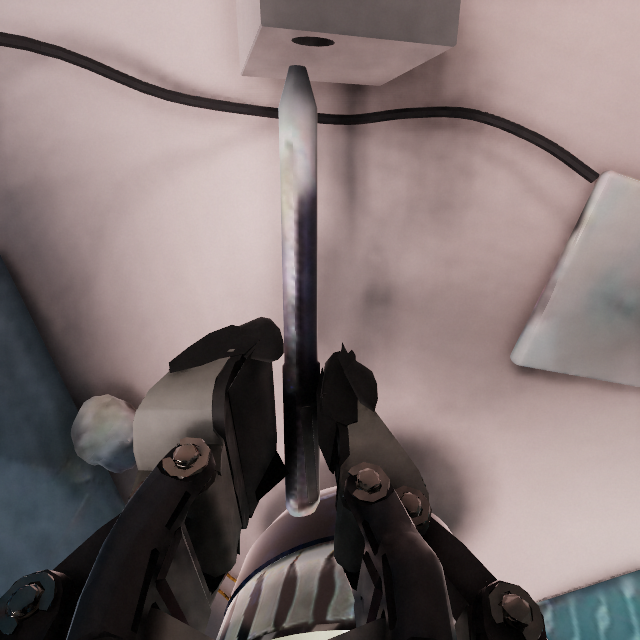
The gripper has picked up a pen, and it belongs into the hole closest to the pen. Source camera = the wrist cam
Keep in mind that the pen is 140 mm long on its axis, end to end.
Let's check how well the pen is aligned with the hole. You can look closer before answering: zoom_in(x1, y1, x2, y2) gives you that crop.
zoom_in(180, 0, 420, 240)
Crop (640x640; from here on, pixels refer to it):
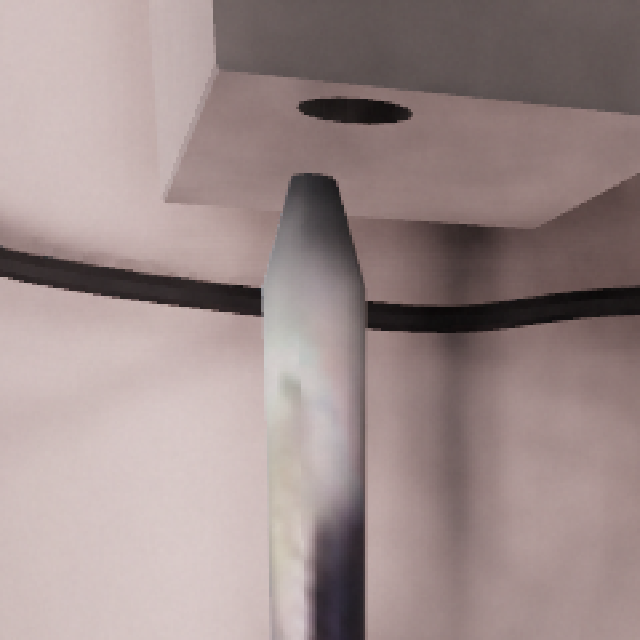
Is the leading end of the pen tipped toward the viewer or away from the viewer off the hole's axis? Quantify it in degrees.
6° away
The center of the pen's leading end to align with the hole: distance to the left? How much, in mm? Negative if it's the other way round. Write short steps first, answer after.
Leading end at [313, 178], hole at [355, 111]
Gap along the axis ≈ 5.8 mm
Pushed straight in, it lands at [312, 111]
Its miss has a component of 43.2 px to the left
Scale that way ≈ 10.06 px/mm
Offset = 43.2 / 10.06 = 4.3 mm
=> -4.3
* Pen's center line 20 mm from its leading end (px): [316, 391]
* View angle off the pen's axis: 70°
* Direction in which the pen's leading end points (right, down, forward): [0.00, -0.97, -0.23]
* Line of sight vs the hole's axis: 74°
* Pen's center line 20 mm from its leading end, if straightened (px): [317, 394]
